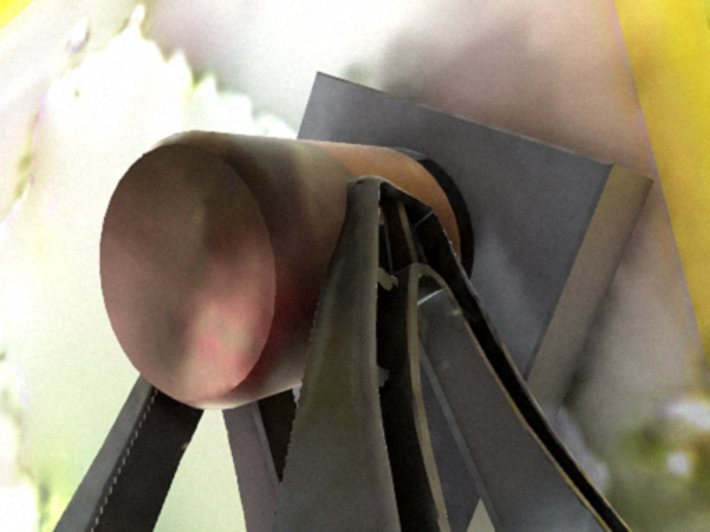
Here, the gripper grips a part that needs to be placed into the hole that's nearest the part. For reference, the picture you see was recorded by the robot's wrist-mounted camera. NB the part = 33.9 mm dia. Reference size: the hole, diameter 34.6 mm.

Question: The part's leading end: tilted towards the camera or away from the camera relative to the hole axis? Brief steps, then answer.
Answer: If it were straight, the part would be seen about 37° from end-on
It's seen about 35° from end-on
Its back end leans 37 - 35 = 2° towards the camera, so its leading end points away from the camera
Final answer: Away

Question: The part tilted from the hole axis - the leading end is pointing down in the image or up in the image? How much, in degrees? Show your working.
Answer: Leading end at (366, 251)
30 mm back along its center line: (235, 266)
If it were straight, that would be at (228, 240)
The difference has a component of 25.6 px down in the image
At about 7.72 px/mm, that's 25.6 / 7.72 = 3.3 mm
Its back end leans asin(3.3 / 30) = 6° that way, so its leading end points up in the image
Final answer: 6° up

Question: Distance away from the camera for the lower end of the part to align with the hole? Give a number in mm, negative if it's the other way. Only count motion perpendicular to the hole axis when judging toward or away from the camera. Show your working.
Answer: Leading end at (366, 251), hole at (380, 251)
Gap along the axis ≈ 3.0 mm
Pushed straight in, it lands at (377, 252)
Its miss has a component of 2.8 px away from the camera
Scale that way ≈ 4.91 px/mm
Offset = 2.8 / 4.91 = 0.6 mm
Final answer: -0.6

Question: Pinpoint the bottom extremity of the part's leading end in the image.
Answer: (365, 354)

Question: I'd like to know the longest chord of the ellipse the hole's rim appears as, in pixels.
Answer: 211

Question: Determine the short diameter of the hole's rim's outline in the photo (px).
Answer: 171

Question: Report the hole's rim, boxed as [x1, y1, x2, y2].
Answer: [301, 147, 473, 356]

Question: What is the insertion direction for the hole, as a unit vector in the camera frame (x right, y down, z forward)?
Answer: [0.61, 0.03, 0.79]
